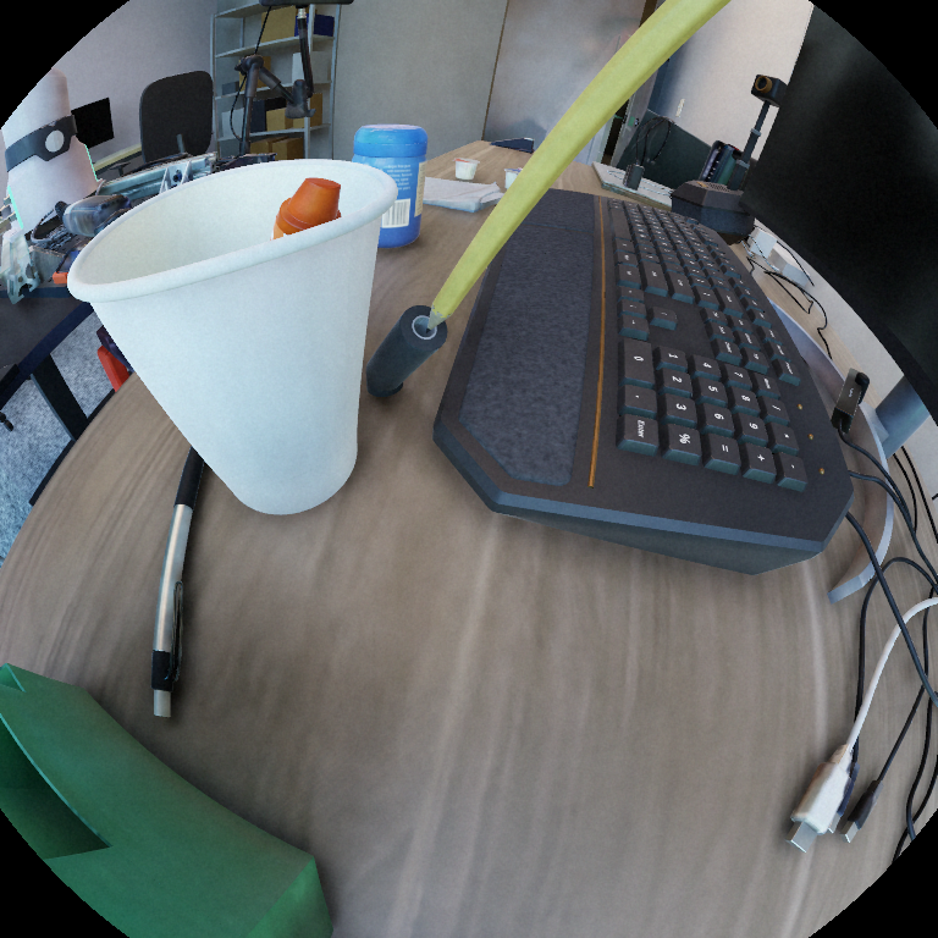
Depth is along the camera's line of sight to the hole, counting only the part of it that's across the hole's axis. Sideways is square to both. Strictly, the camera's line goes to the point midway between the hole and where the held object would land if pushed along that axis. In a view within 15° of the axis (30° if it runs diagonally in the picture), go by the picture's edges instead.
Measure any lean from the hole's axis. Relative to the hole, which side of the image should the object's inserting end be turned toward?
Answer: Left
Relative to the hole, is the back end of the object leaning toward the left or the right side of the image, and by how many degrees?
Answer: Toward the left side, 6.4 degrees
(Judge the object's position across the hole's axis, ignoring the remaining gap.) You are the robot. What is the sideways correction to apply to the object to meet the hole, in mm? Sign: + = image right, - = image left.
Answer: -1.9 mm
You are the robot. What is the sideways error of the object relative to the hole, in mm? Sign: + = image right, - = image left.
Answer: +1.9 mm
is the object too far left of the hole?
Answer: no
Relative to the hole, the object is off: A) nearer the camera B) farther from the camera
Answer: A
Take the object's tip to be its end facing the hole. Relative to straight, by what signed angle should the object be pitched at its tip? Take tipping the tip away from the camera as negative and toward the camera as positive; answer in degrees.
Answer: -2.9°
